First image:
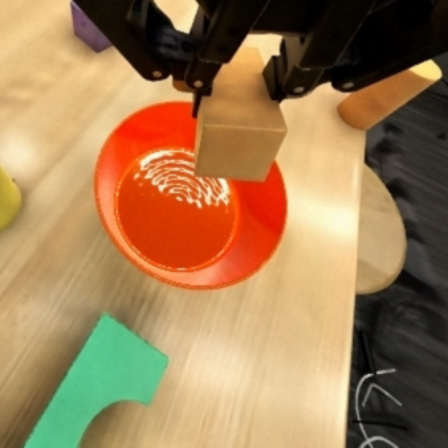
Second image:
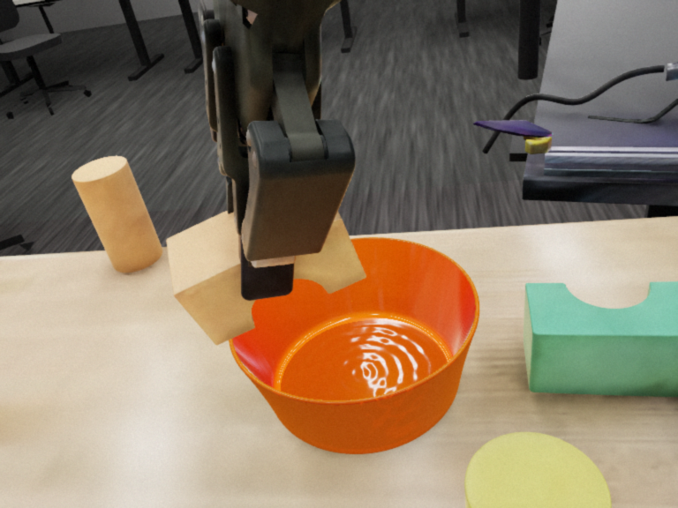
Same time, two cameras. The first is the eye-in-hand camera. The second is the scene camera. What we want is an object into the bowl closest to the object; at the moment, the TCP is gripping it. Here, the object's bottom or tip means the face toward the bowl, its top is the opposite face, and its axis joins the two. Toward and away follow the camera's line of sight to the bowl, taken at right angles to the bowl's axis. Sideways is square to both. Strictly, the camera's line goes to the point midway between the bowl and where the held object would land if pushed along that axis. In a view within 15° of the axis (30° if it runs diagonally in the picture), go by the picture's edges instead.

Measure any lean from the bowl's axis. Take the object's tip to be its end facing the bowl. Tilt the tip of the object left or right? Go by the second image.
Left
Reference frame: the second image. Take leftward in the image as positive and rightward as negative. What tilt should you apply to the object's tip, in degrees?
10°
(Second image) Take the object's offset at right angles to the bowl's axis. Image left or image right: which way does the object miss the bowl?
Image left
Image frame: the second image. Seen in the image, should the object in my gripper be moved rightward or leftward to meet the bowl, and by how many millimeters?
Rightward, 30 mm
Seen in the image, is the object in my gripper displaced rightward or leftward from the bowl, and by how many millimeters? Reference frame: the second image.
Leftward, 30 mm
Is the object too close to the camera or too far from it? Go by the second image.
Too far
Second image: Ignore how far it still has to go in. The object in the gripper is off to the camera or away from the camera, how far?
Away from the camera, 11 mm.
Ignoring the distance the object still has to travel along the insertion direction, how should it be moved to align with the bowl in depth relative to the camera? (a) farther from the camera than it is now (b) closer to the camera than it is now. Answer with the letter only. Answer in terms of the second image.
b
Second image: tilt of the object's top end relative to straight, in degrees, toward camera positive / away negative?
+10°
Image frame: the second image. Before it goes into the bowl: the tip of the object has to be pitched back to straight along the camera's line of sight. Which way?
Toward the lens
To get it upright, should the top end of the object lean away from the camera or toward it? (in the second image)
away
